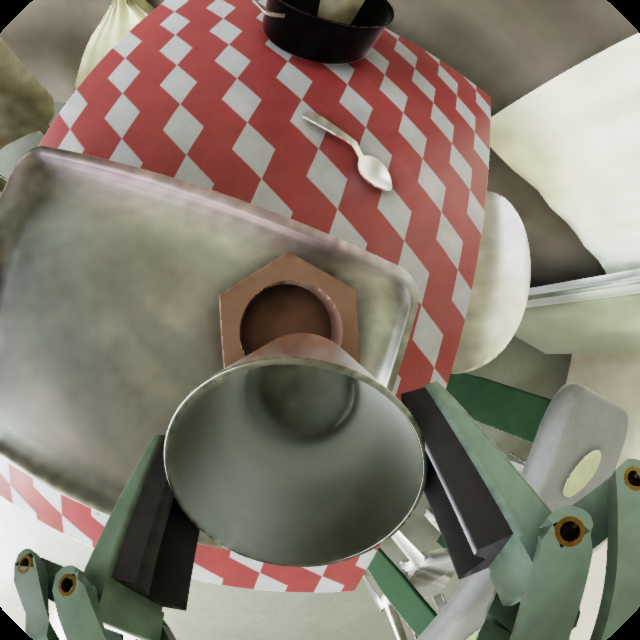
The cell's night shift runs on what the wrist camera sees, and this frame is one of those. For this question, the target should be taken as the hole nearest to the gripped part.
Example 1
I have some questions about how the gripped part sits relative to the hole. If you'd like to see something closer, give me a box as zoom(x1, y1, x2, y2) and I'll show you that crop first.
zoom(190, 250, 510, 570)
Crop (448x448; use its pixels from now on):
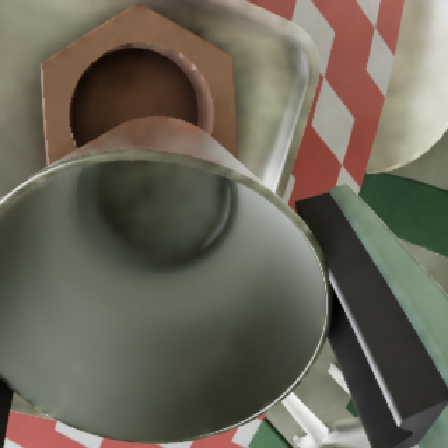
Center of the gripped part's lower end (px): (157, 194)
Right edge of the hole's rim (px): (213, 115)
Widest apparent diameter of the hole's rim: 147 px
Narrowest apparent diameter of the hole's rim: 143 px
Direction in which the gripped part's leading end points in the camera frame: [-0.02, -0.12, 0.99]

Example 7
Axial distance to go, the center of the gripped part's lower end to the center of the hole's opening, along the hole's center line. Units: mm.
Unclear when looking along the axis: about 26 to 44 mm. A look from the side would help.
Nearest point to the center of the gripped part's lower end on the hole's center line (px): (160, 120)
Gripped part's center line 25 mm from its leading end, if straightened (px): (177, 214)
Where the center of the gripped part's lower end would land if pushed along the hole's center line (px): (141, 177)

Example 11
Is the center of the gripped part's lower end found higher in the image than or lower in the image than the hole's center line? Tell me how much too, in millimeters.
25 mm lower

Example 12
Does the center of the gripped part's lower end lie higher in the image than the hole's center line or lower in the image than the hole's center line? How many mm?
25 mm lower

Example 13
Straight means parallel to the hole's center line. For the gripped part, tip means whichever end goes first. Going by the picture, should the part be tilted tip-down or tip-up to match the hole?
tip-down

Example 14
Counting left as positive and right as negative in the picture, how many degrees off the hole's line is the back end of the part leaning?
15°

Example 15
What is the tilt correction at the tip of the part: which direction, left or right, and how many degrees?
Left, 15°
